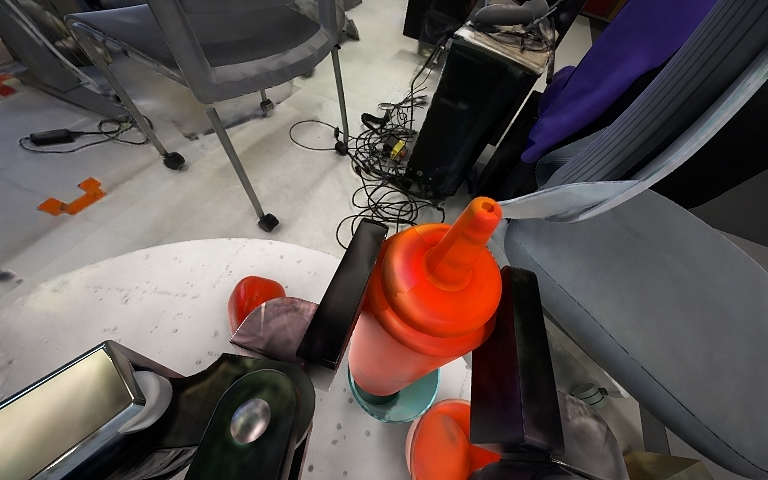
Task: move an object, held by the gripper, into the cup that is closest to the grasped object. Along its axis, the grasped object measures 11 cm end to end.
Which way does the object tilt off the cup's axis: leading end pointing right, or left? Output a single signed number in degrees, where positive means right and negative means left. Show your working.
Leading end at (381, 357)
50 mm back along its center line: (404, 337)
If it were straight, that would be at (402, 336)
The difference has a component of 1.6 px right
At about 2.8 px/mm, that's 1.6 / 2.8 = 0.6 mm
Its back end leans asin(0.6 / 50) = 1° that way, so its leading end points left
Final answer: -1
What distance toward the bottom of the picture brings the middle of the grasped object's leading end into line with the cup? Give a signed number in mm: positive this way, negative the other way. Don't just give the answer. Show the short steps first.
Leading end at (381, 357), cup at (395, 367)
Gap along the axis ≈ 2.2 mm
Pushed straight in, it lands at (381, 357)
Its miss has a component of 9.1 px toward the top of the picture
Scale that way ≈ 2.13 px/mm
Offset = 9.1 / 2.13 = 4.3 mm
Final answer: 4.3
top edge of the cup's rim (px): (394, 321)
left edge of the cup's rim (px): (349, 366)
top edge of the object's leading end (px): (381, 323)
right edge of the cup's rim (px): (438, 368)
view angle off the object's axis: 12°
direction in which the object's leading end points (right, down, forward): [-0.17, 0.53, 0.83]
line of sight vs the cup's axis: 13°
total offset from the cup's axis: 8.5 mm
